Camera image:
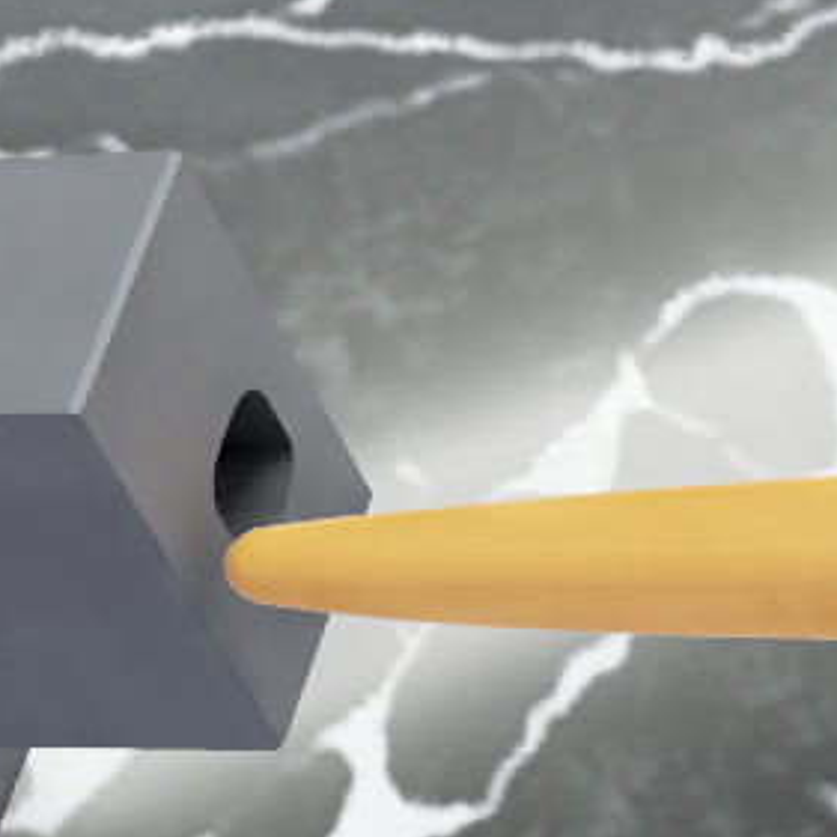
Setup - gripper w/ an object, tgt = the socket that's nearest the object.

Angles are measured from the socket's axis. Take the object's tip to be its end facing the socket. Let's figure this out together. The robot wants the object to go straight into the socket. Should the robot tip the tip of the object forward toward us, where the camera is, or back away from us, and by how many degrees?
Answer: Forward toward us, 8 degrees.

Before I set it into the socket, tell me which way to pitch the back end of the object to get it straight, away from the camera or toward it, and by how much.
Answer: Away from the camera by 8°

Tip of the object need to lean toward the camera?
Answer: Yes

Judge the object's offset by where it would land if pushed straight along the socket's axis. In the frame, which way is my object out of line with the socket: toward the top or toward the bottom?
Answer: bottom

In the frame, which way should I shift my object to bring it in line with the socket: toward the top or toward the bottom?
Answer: top

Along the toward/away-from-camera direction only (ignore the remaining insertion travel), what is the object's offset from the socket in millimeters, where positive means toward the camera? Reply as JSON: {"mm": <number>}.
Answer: {"mm": 7.1}

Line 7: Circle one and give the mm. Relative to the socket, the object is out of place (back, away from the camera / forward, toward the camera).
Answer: Forward, toward the camera, 7.1 mm

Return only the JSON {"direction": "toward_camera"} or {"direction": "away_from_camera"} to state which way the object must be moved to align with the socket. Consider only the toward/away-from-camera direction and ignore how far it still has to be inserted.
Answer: {"direction": "away_from_camera"}
